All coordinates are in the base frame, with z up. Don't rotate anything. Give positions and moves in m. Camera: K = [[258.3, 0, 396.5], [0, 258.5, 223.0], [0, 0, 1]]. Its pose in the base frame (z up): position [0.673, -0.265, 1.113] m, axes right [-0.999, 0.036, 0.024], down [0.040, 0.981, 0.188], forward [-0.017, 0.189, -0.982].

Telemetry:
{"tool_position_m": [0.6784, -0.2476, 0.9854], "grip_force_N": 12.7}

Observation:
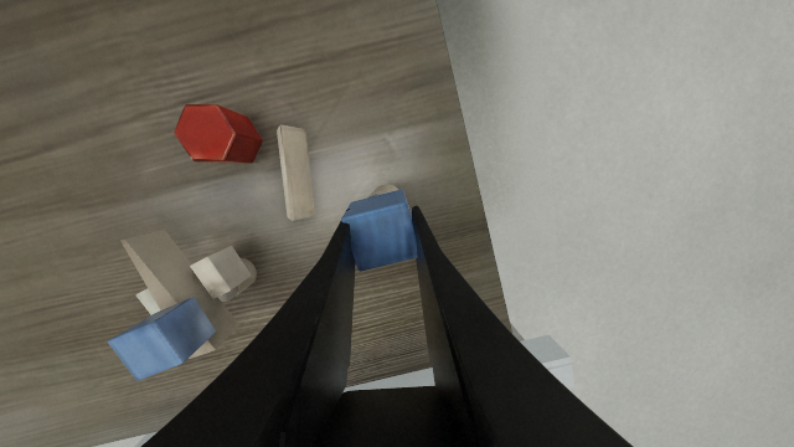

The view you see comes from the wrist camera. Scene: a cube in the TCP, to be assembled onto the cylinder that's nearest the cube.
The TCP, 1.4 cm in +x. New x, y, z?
[0.6924, -0.2476, 0.9854]
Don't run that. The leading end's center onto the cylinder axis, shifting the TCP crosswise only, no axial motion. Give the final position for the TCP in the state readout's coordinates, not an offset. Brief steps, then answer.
Now at [0.6784, -0.2476, 0.9854]
Move by [-0.0007, -0.0001, 0.0000]
x: 0.6784 - 0.0007 = 0.6777
y: -0.2476 - 0.0001 = -0.2477
z: 0.9854 + 0.0000 = 0.9854
Final answer: [0.6777, -0.2477, 0.9854]
